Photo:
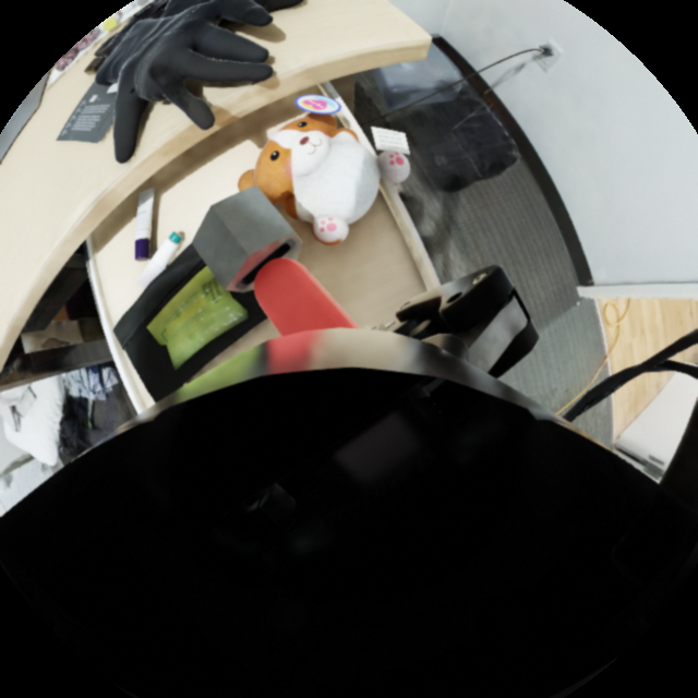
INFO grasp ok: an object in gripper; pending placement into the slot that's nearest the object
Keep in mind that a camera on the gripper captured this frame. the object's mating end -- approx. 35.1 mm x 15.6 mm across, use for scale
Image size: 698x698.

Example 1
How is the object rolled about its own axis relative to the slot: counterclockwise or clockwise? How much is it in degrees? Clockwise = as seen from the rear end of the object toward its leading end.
15° counterclockwise
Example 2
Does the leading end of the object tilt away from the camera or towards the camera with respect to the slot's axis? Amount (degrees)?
1° towards
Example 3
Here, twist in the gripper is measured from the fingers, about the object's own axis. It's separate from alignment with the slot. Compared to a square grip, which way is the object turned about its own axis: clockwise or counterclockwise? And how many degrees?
14° counterclockwise
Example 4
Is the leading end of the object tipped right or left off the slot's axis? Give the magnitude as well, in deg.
0°
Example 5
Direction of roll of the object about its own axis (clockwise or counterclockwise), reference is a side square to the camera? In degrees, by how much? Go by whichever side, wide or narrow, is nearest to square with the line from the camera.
23° counterclockwise
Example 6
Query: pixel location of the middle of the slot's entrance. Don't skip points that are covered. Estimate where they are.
[265, 264]
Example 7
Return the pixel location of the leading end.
[266, 266]
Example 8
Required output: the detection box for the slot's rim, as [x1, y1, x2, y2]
[240, 243, 290, 284]
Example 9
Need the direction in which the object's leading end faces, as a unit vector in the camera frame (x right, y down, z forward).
[-0.62, -0.78, -0.12]
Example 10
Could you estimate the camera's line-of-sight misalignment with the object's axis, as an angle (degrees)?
73
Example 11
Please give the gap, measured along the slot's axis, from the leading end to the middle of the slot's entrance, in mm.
1
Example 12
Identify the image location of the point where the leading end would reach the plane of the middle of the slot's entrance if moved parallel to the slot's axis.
[265, 265]
